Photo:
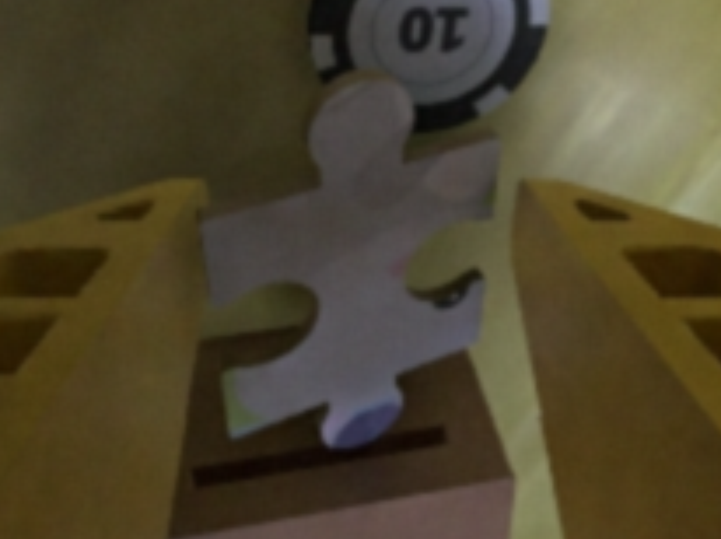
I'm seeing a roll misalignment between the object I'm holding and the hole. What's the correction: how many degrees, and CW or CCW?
13° CW

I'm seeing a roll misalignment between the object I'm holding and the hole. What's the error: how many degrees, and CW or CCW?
13° CCW

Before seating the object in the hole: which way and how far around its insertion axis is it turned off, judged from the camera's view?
counterclockwise 13°

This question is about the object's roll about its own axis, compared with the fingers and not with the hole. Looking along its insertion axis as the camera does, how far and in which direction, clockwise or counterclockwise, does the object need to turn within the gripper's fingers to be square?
It needs to turn 22° clockwise in the fingers.

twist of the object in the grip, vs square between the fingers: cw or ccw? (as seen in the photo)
ccw

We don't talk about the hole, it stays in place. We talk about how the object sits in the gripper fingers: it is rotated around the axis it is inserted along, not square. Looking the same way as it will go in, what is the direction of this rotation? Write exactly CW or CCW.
CCW

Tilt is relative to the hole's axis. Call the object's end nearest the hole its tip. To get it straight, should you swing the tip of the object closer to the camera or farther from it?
closer

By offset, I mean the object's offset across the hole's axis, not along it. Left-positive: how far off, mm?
-6 mm

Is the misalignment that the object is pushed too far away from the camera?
Yes

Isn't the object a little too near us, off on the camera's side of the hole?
No

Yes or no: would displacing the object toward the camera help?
Yes
